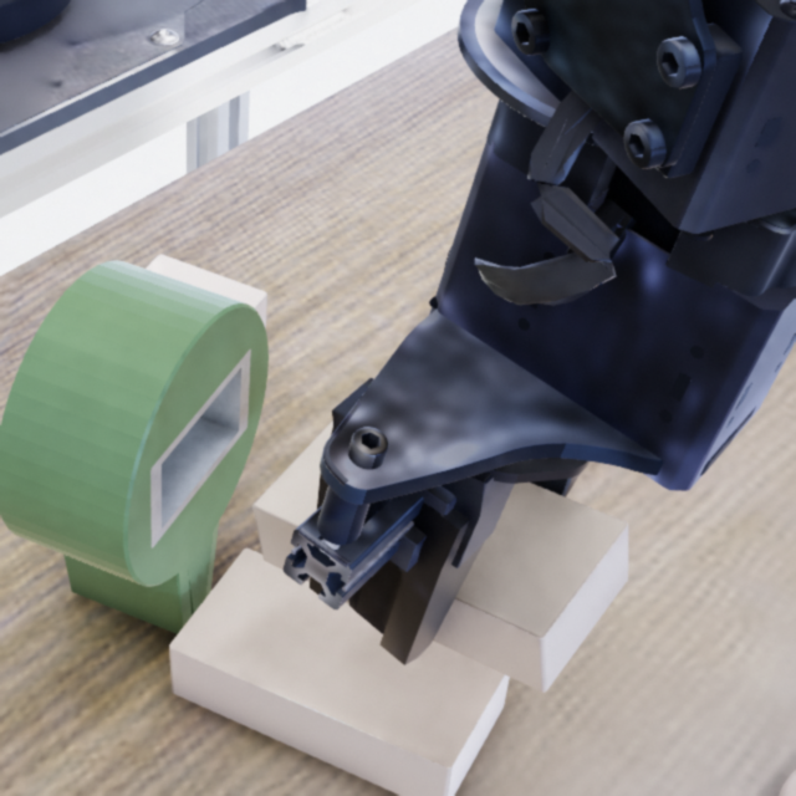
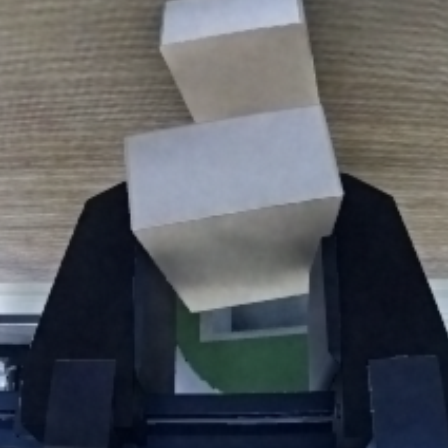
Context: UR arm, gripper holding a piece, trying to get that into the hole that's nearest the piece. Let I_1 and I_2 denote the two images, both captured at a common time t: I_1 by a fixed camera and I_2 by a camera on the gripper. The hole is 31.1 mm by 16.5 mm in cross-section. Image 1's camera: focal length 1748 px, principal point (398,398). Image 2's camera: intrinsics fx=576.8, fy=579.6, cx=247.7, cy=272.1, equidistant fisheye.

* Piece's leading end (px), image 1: (304,482)
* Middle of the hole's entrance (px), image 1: (202,446)
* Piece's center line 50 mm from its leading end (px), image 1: (537,584)
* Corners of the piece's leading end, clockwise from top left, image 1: (345,405), (353,460), (262,561), (250,505)
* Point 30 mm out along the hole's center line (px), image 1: (346,500)
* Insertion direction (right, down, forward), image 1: [-0.91, -0.32, 0.25]
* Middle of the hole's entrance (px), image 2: (268,299)
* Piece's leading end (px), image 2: (247,272)
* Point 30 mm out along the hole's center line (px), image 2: (240,258)
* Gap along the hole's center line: 2.1 cm
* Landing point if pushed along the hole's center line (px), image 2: (266,299)
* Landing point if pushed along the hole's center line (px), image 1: (203,445)

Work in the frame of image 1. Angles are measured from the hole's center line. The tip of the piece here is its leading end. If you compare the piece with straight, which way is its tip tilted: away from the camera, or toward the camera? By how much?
Away from the camera, 12 degrees

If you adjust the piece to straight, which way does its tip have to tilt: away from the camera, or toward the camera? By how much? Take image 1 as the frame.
Toward the camera, 12 degrees

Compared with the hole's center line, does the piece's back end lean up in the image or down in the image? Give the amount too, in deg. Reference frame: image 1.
Down, 3 degrees

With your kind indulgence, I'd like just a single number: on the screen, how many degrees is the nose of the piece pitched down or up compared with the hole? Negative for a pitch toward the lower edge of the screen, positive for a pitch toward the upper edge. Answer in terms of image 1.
+3°

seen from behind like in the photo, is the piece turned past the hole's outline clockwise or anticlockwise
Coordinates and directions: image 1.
anticlockwise

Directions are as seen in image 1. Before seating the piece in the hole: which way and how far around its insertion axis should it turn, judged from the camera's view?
clockwise 7°

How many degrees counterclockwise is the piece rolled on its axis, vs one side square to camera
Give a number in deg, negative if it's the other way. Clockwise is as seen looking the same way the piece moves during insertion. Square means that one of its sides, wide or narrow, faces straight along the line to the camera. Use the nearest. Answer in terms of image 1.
-36

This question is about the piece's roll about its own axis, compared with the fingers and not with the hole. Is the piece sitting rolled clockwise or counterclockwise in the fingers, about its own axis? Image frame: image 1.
Counterclockwise
